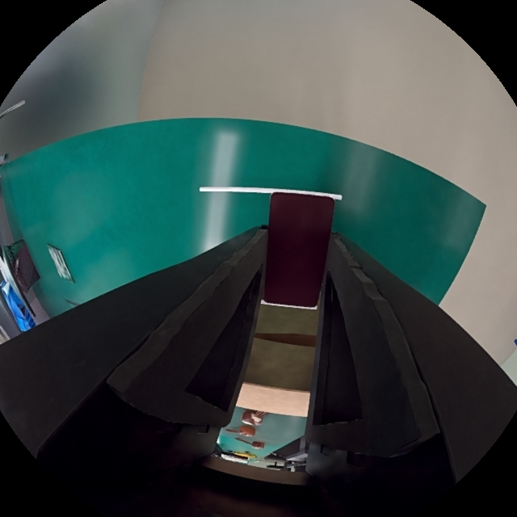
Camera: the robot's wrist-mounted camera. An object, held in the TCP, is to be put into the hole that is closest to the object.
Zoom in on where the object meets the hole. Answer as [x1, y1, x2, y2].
[120, 130, 430, 440]
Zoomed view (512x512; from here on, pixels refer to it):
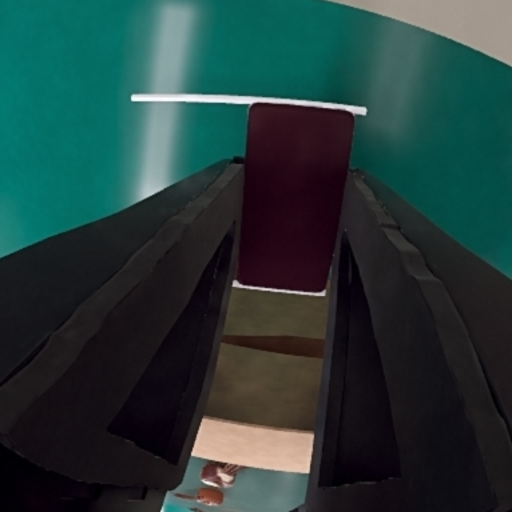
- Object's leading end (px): (232, 286)
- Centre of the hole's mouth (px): (282, 344)
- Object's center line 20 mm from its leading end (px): (238, 206)
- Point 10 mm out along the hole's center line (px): (287, 323)
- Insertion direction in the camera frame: [-0.02, 0.87, 0.48]
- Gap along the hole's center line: 32.6 mm
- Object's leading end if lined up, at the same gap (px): (297, 266)
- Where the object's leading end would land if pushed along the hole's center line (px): (228, 364)
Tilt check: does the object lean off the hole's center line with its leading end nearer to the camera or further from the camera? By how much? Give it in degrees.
12.4° nearer
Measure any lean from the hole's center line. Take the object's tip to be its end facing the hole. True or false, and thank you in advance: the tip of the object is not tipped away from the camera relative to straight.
True
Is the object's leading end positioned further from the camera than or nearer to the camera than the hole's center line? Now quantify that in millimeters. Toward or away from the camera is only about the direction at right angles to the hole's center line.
10.9 mm nearer
